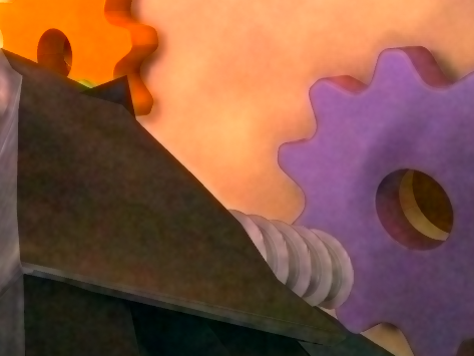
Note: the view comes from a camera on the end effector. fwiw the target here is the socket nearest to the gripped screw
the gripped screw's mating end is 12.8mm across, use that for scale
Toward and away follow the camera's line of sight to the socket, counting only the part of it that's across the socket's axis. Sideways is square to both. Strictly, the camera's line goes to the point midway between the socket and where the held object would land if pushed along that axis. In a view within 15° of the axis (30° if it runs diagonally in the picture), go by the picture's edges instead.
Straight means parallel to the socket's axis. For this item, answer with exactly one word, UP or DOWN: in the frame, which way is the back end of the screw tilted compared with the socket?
UP

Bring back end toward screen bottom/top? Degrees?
Toward screen bottom, 23.3°

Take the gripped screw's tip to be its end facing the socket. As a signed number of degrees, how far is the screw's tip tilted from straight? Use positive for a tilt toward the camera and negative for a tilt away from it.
+5.1°

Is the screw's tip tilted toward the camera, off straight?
Yes.

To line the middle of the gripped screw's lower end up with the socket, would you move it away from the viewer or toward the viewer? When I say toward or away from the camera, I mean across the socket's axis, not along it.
Toward

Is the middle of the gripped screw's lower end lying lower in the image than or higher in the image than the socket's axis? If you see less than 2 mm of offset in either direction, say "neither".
Lower

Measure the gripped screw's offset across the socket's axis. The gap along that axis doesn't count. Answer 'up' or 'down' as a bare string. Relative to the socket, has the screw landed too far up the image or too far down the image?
down

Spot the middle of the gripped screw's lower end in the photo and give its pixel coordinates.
[330, 271]

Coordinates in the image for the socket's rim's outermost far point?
[379, 222]

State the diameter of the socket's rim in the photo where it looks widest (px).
87

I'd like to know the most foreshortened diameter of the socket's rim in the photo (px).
69

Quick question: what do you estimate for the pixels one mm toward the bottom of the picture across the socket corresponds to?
6.5

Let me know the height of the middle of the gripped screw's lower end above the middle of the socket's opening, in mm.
24

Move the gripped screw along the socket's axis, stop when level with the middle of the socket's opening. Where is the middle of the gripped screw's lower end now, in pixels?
[408, 239]

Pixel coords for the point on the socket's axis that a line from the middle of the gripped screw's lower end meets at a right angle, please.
[333, 238]

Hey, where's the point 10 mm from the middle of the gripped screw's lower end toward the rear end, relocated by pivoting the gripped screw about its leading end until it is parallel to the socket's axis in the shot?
[291, 287]
